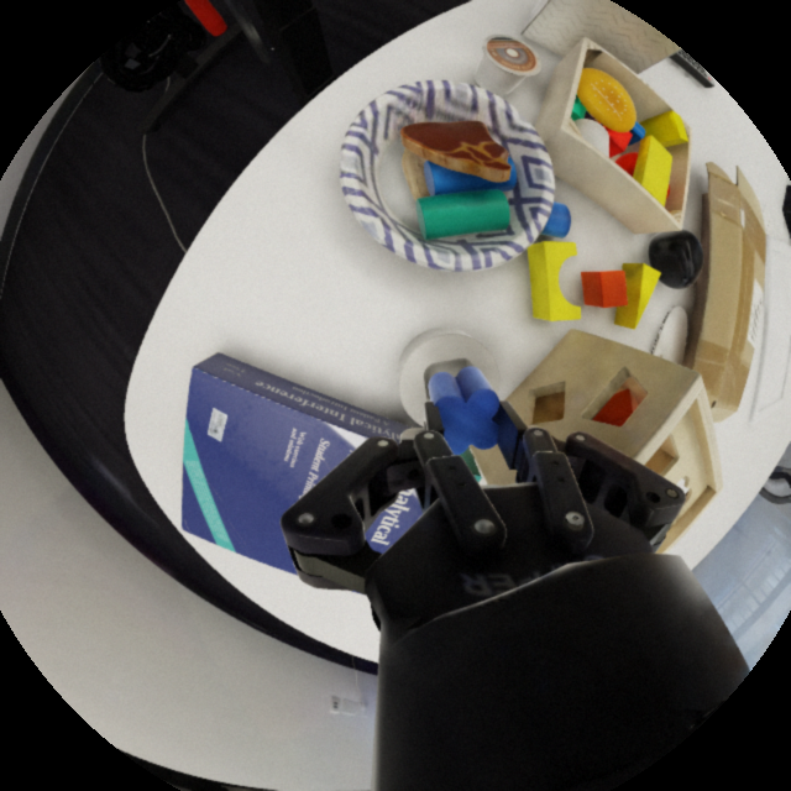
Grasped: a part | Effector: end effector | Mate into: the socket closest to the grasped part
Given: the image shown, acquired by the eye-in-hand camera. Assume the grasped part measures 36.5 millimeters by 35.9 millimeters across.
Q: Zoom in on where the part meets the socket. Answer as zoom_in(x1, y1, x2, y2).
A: zoom_in(390, 310, 520, 440)
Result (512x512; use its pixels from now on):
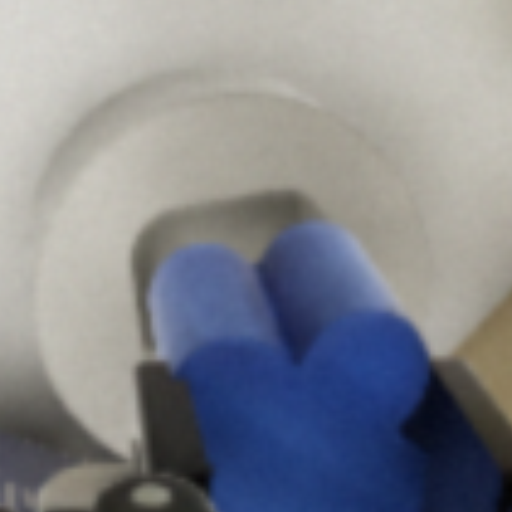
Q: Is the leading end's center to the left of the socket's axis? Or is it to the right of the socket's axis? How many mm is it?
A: right, 0.4 mm
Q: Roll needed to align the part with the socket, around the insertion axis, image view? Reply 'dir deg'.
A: cw 3
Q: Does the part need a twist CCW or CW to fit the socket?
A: It needs a 3° twist CW.
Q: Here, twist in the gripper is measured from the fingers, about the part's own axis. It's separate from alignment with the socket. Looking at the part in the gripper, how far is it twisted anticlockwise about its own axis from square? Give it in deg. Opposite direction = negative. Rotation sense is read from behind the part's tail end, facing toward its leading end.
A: 11
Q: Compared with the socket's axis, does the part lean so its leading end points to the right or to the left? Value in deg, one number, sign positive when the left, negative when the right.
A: -4
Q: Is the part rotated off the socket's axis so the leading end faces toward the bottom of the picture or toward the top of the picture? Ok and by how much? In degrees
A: up, 2°
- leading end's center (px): (266, 336)
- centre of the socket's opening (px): (238, 298)
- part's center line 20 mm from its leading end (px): (285, 387)
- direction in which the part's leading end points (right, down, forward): [0.04, -0.37, 0.93]
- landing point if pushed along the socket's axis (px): (240, 296)
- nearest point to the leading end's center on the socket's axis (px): (263, 338)
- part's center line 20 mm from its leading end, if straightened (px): (295, 382)
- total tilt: 5°
